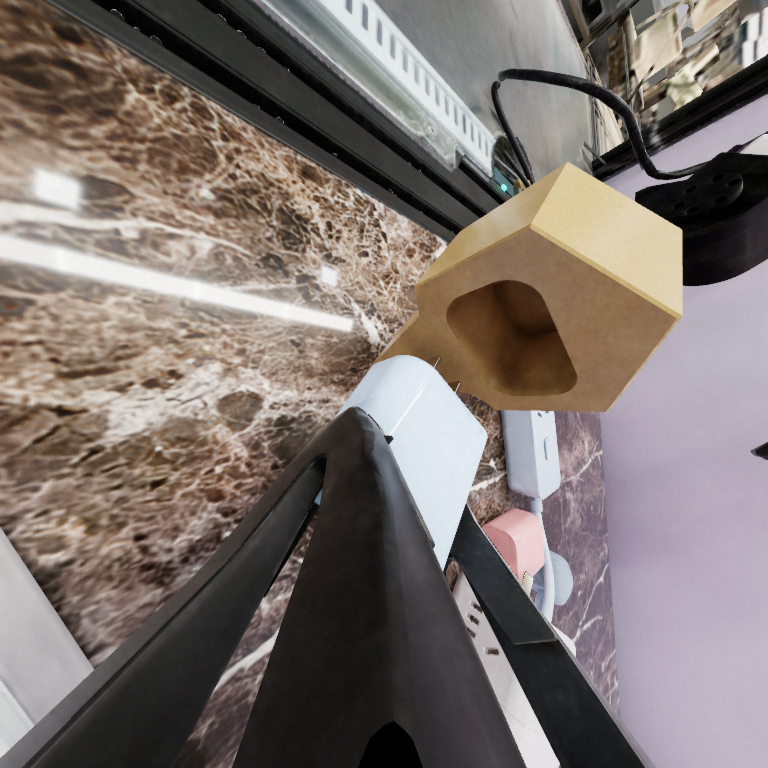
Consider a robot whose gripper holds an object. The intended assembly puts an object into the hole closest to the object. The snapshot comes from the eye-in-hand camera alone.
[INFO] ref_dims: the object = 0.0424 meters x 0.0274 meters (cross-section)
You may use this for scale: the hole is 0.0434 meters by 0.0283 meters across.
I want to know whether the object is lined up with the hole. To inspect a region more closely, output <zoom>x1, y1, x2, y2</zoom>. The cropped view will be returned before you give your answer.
<zoom>310, 160, 690, 540</zoom>
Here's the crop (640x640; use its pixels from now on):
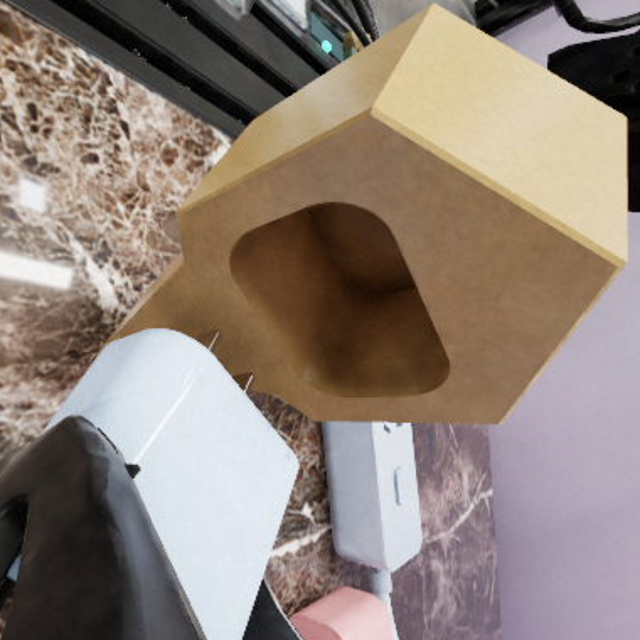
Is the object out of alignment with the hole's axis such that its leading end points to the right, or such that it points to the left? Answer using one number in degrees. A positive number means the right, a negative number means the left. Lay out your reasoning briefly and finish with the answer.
Leading end at [227, 355]
30 mm back along its center line: [166, 473]
If it were straight, that would be at [158, 472]
The difference has a component of 8.2 px to the right
At about 5.65 px/mm, that's 8.2 / 5.65 = 1.5 mm
Its rear end leans asin(1.5 / 30) = 3° that way, so its leading end points to the left
Answer: -3
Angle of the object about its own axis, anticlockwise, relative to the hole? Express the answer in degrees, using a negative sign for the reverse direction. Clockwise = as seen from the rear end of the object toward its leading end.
3
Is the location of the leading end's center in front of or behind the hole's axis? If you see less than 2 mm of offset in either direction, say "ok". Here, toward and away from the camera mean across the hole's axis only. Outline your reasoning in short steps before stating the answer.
Leading end at [227, 355], hole at [333, 317]
Gap along the axis ≈ 7.0 mm
Pushed straight in, it lands at [240, 332]
Its miss has a component of 51.1 px away from the viewer
Scale that way ≈ 3.49 px/mm
Offset = 51.1 / 3.49 = 14.6 mm
Answer: behind
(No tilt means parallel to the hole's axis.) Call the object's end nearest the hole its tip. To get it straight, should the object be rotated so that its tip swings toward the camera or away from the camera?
Toward the camera
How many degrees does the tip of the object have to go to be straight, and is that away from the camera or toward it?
3°, toward the camera
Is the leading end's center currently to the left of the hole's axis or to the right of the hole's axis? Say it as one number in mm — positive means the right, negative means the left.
-14.5
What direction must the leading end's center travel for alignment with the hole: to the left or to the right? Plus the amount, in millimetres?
right, 14.5 mm
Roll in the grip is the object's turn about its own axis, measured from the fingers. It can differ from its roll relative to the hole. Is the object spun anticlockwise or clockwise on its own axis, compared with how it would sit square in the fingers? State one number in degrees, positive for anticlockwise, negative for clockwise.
4
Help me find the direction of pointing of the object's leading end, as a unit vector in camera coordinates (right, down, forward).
[0.48, -0.72, 0.50]
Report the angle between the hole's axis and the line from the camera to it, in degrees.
44°
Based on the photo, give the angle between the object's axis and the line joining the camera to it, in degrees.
51°
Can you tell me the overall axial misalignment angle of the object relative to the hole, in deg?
4°
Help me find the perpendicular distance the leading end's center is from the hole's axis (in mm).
20.6 mm
